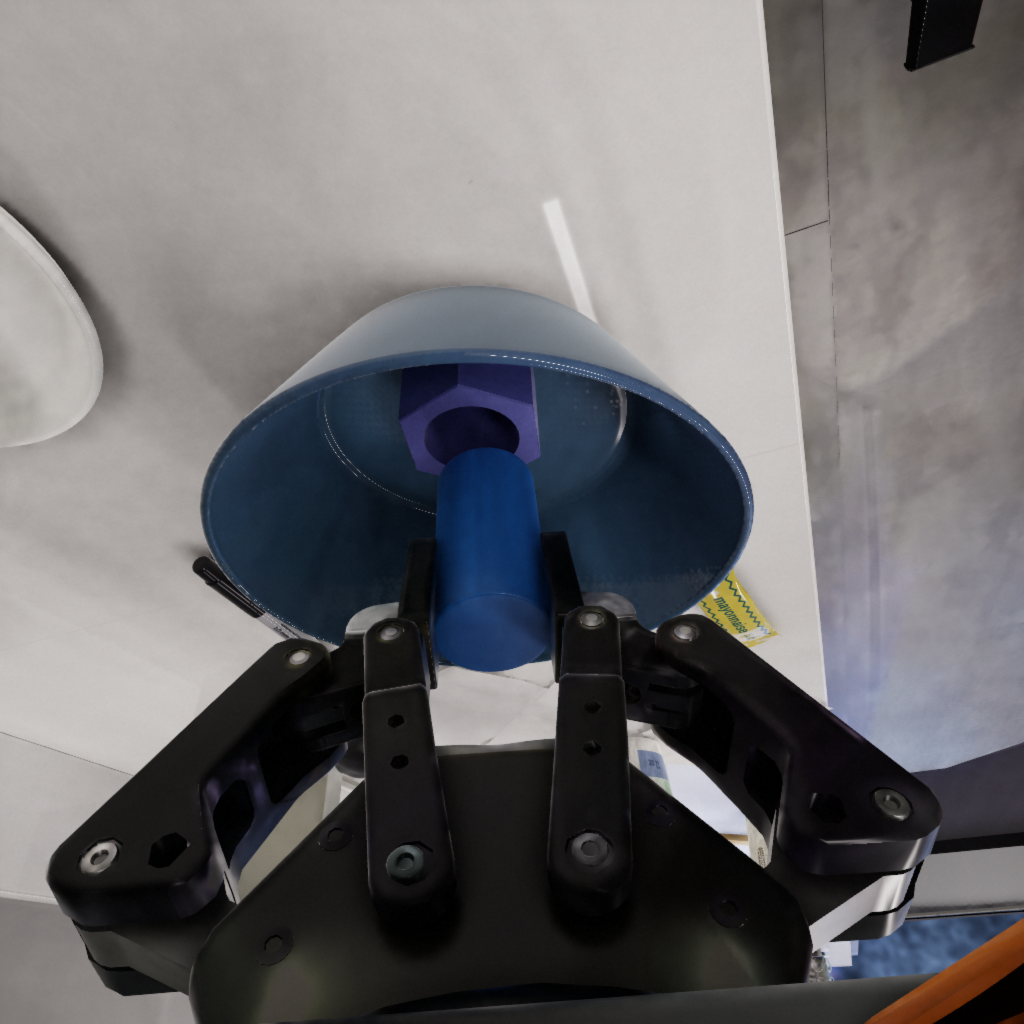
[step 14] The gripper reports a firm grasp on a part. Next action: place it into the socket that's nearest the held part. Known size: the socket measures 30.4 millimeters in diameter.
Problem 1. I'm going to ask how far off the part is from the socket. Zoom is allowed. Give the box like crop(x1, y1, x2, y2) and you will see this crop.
crop(270, 320, 690, 740)
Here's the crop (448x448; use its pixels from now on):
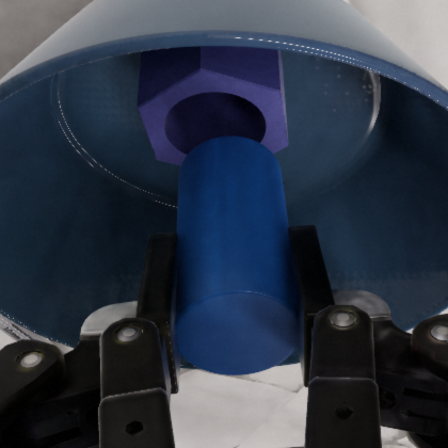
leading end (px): (230, 177)
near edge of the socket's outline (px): (214, 92)
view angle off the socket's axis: 48°
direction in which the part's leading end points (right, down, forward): [-0.06, -0.64, 0.77]
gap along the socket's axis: 16.1 mm
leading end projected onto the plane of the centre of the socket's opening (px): (229, 135)

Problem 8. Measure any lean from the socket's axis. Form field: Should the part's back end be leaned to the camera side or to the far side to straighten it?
The back end should be leaned 14° to the far side.

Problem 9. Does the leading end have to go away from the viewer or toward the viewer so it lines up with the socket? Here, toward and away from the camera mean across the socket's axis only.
toward
